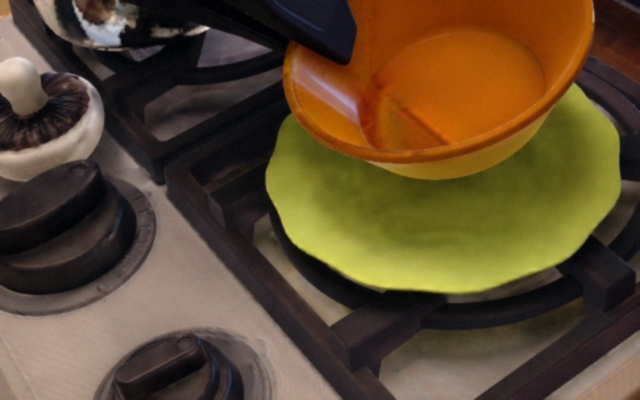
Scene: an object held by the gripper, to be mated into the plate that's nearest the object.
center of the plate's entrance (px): (452, 153)
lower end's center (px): (451, 103)
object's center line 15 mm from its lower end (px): (440, 64)
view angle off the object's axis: 45 deg
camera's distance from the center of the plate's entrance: 28.0 cm
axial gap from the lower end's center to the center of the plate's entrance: 15 mm
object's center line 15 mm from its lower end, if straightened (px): (448, 59)
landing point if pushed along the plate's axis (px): (454, 143)
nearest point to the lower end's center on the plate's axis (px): (449, 113)
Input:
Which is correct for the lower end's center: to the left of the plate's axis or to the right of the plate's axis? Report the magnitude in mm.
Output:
1 mm right
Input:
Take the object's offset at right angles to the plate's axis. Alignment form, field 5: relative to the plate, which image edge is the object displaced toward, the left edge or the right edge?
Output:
Right edge
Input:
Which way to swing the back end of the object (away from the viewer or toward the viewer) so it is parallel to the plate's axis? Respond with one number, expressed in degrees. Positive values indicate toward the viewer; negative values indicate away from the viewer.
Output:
-6
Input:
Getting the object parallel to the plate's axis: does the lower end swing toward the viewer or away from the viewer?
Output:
toward
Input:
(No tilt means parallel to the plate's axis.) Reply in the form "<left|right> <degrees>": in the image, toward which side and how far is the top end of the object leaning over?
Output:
left 8
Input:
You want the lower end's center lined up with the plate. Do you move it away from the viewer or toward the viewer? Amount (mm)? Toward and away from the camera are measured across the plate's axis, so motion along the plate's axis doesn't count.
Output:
4 mm toward
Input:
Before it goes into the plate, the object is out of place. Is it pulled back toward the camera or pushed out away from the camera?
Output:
Pushed out
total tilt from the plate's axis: 11 deg
